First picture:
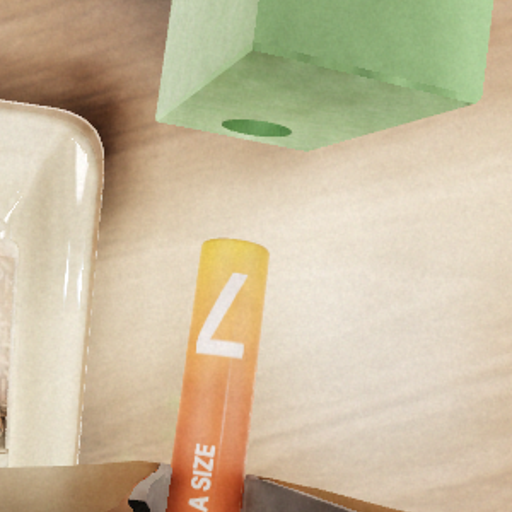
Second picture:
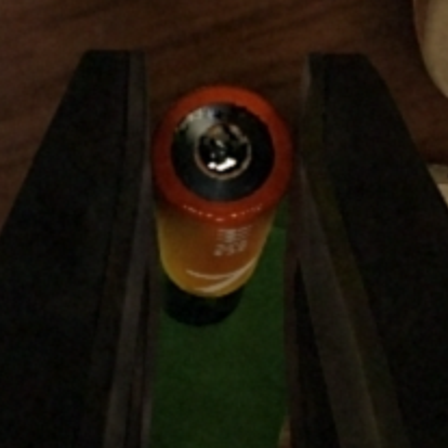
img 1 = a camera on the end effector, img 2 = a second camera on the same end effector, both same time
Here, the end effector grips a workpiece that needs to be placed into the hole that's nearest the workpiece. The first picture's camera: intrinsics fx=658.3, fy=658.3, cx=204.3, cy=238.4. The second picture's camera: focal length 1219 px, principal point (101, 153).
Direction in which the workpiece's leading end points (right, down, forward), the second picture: [0.06, 0.24, 0.97]

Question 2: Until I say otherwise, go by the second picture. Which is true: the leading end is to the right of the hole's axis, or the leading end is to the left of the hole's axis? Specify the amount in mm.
Right, 1.0 mm
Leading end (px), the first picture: (236, 246)
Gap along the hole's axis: 18.4 mm

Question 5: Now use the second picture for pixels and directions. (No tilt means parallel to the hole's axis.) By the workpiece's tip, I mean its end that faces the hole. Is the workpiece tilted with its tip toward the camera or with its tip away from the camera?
It's tilted 11.8° with its tip away from the camera.

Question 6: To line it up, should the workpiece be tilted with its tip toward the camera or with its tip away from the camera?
Tilt it 11.8° with its tip toward the camera.
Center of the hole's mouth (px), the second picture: (198, 281)
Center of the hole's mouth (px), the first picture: (256, 128)
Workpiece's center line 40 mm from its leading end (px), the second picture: (221, 160)
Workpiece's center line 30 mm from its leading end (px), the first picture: (209, 458)
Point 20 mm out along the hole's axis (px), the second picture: (199, 217)
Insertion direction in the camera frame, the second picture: [0.06, 0.43, 0.90]
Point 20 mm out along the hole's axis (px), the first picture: (239, 258)
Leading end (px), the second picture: (208, 249)
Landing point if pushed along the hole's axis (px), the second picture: (206, 305)

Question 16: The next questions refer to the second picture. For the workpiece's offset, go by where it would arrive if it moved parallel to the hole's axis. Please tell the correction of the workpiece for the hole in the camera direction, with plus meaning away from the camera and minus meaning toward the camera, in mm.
+2.8 mm

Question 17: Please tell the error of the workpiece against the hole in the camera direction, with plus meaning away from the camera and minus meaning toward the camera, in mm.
-2.8 mm
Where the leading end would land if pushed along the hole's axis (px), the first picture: (252, 123)

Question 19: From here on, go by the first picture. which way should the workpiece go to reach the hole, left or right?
right
